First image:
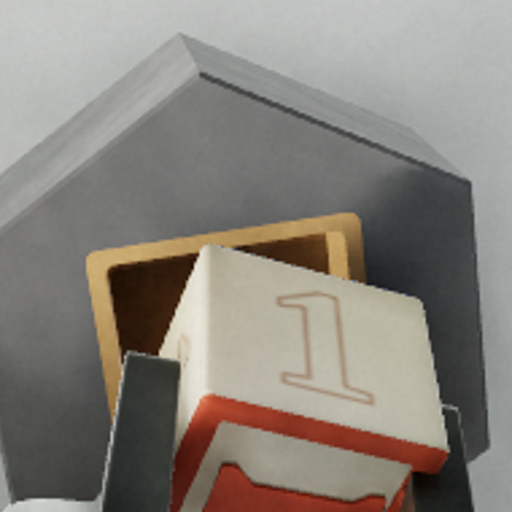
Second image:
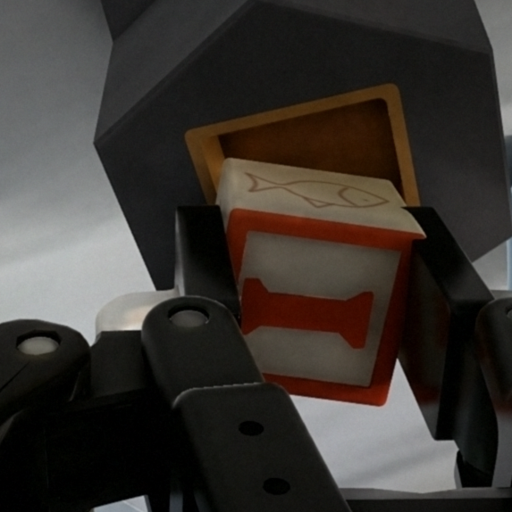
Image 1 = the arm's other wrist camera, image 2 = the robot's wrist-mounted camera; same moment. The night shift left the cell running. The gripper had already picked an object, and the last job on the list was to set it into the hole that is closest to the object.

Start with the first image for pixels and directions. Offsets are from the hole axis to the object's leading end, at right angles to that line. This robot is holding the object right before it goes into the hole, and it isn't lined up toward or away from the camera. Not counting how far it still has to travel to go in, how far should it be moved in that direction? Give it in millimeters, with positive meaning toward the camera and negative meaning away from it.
-3.1 mm
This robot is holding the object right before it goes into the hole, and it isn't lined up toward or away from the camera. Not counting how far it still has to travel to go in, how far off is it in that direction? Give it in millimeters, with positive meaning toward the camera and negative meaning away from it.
+3.1 mm
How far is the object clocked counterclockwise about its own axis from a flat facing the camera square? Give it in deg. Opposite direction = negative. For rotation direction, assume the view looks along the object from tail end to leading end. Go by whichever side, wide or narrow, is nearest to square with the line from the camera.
-22
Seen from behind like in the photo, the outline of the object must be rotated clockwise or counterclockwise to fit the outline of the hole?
counterclockwise
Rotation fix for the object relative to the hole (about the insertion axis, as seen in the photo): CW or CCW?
CCW
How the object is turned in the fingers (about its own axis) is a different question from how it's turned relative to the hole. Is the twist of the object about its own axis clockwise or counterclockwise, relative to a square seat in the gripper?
clockwise
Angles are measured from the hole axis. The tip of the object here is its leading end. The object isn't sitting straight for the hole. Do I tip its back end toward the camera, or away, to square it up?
Toward
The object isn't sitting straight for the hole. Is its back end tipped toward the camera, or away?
Away
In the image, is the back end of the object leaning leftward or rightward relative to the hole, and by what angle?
Leftward, 11°
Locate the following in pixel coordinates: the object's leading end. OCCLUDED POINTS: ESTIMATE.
x=276, y=351
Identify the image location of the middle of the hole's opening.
x=239, y=360
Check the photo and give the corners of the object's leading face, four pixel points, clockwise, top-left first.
x=201, y=237, x=424, y=296, x=342, y=452, x=136, y=404
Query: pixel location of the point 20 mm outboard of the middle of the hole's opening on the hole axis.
x=256, y=413
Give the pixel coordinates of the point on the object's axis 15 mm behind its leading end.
x=280, y=428
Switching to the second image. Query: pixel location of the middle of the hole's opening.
x=309, y=191
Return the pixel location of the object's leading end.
x=292, y=246
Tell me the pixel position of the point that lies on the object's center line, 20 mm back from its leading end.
x=303, y=285
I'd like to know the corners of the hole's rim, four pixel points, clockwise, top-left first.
x=197, y=139, x=385, y=96, x=415, y=240, x=244, y=274
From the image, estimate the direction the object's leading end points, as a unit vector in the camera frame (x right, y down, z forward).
[0.01, -0.33, 0.94]
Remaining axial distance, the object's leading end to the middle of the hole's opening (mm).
9.7 mm
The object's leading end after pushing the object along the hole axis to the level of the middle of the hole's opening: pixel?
x=290, y=213
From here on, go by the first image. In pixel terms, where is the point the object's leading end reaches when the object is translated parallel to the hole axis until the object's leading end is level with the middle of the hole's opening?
x=267, y=328
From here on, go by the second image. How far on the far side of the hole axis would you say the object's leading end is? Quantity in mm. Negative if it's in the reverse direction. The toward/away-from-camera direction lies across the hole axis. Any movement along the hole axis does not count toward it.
+4.8
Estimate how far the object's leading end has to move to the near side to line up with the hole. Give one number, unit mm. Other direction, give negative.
+4.8
